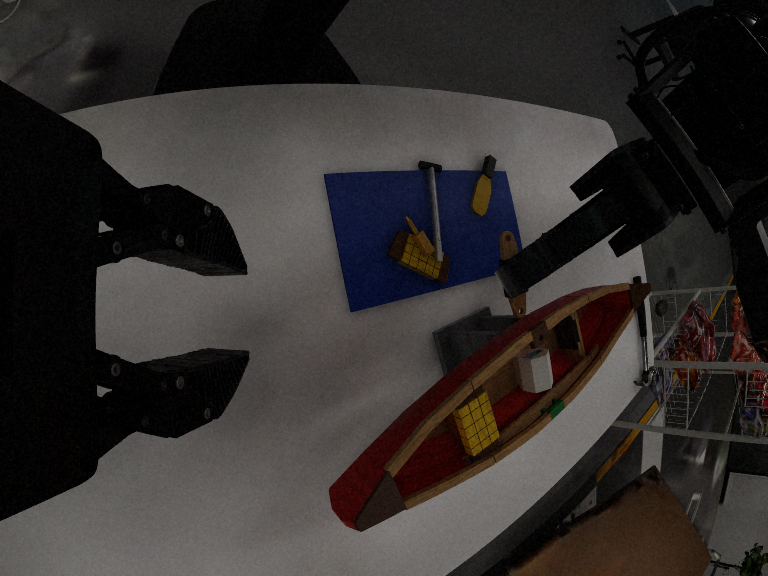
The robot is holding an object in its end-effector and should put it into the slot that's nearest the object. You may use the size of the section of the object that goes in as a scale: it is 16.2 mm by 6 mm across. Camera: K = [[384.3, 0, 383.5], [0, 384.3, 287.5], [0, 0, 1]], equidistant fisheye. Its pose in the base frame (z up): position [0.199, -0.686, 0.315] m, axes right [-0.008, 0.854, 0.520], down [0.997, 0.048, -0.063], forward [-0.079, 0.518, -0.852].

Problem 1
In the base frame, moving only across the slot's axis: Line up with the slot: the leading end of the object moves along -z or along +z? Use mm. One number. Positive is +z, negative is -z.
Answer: 11.3
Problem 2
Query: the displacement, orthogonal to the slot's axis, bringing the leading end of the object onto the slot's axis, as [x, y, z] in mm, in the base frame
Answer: [1.3, -4.1, 11.3]
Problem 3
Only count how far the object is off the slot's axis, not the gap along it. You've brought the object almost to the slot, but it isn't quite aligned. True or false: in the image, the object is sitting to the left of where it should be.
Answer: True
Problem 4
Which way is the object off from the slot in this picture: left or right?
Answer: left
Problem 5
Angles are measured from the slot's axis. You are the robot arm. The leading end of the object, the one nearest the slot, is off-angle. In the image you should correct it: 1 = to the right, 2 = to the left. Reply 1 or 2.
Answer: 1
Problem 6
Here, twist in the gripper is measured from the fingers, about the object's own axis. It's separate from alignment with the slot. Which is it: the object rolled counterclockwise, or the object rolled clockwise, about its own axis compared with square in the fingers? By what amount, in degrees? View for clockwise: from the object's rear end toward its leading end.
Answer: Unclear from this view: somewhere between 16.0° clockwise and 13.0° counterclockwise. I'd look again from closer, or from another side.
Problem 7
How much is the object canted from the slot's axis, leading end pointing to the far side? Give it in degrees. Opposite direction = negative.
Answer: 7.8
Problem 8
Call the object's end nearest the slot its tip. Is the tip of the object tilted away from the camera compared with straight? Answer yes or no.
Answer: yes
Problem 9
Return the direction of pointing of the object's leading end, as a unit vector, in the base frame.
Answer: [0.92, 0.37, -0.12]
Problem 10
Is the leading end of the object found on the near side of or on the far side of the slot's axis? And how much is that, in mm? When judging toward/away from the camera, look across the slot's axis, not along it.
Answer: Unclear from this view: somewhere between 8.0 mm to the far side and 20.0 mm to the far side. A closer look or another angle would help.
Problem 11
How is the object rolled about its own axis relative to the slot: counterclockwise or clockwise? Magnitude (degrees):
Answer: Unclear from this view: somewhere between 32.0° clockwise and 3.0° clockwise. A closer look or another angle would help.
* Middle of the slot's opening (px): [533, 353]
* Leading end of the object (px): [520, 317]
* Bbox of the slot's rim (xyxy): [524, 350, 542, 357]
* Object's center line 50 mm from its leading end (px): [512, 267]
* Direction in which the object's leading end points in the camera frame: [0.25, 0.94, 0.22]
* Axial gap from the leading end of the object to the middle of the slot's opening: 34.8 mm
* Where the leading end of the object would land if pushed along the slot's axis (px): [526, 351]
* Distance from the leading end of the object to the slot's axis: 12.0 mm
